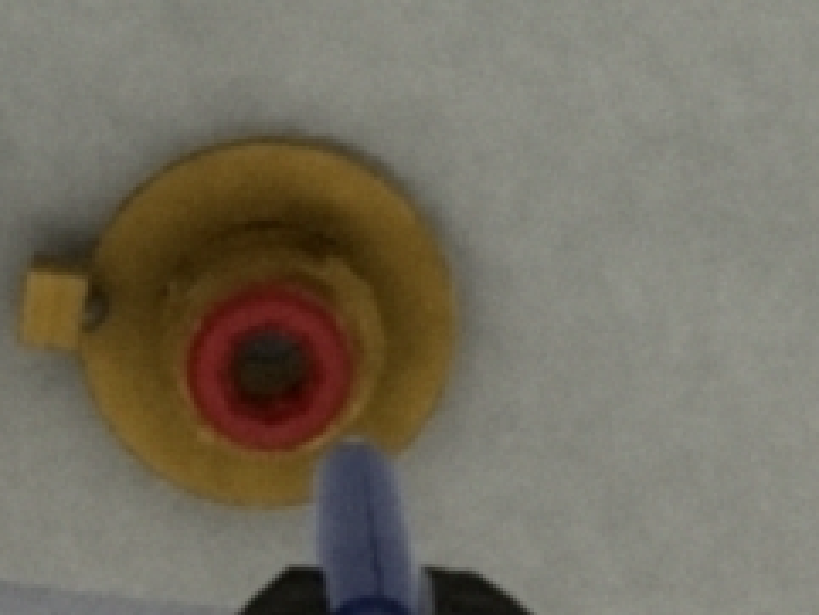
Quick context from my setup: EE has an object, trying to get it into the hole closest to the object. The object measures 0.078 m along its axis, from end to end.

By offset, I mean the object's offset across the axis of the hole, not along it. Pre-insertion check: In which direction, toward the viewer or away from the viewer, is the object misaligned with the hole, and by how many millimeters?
Away from the viewer, 1.7 mm

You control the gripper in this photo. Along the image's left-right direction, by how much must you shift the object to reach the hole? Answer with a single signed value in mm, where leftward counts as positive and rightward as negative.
+7.4 mm

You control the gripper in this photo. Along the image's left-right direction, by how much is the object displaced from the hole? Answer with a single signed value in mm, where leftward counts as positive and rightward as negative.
-7.4 mm

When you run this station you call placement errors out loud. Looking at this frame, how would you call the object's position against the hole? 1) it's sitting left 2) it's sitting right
2

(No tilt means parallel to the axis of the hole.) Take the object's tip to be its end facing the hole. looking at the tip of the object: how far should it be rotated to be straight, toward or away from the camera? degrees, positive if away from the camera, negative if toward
-5°

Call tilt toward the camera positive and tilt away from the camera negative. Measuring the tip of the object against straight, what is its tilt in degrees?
-5°
